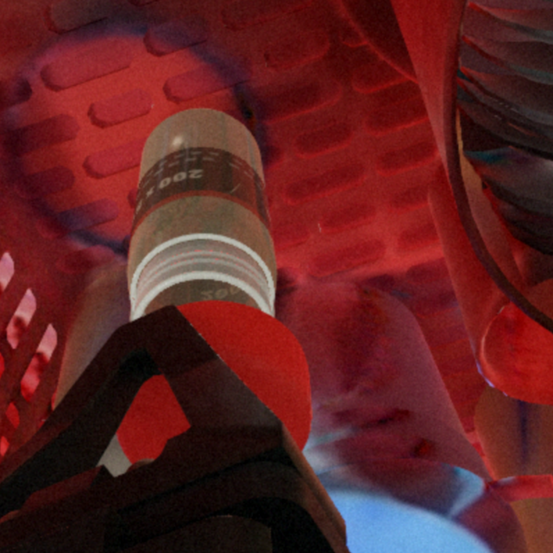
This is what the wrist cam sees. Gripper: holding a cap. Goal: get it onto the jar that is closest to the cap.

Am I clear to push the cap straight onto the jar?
No. Move the cap 2.3 mm left. Then push it straight on.
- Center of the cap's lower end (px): (213, 378)
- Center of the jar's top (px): (203, 333)
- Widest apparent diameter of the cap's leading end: 190 px
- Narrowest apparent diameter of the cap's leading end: 147 px
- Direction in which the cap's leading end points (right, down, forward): [-0.04, -0.55, 0.84]
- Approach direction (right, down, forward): [-0.06, -0.55, 0.84]
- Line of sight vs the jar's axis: 36°
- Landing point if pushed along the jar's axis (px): (212, 332)
